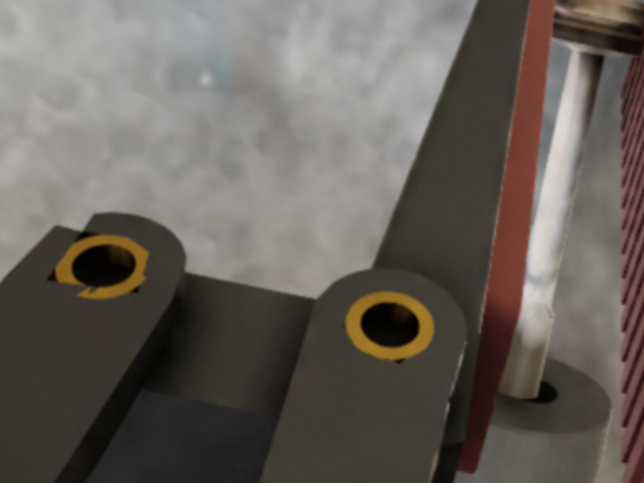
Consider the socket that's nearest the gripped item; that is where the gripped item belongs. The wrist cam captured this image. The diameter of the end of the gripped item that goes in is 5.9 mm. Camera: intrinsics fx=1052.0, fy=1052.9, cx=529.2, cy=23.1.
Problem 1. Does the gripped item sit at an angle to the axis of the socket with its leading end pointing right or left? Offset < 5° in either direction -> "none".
none
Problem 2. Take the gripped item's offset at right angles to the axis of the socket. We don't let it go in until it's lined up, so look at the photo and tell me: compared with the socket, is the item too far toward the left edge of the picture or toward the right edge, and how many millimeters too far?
Toward the left edge, 2.1 mm
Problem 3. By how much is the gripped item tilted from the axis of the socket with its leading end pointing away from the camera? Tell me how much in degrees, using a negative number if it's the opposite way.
-7
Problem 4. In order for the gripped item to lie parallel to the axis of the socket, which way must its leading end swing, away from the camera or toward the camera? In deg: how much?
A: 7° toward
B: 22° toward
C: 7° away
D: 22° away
C
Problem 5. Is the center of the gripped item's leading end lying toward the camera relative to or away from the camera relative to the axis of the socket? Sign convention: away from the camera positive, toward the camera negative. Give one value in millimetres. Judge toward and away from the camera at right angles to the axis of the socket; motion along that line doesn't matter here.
-4.5
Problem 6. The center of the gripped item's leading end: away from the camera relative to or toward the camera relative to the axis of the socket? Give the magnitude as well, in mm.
Toward, 4.5 mm
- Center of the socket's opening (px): [531, 389]
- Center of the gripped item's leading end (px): [515, 390]
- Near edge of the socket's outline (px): [529, 402]
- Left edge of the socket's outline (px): [504, 383]
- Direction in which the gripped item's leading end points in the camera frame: [-0.21, 0.98, 0.00]
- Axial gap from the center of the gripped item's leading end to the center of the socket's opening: 1.6 mm
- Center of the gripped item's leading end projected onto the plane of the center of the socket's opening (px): [513, 401]
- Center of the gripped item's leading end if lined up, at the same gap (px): [533, 378]
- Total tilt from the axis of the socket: 7°
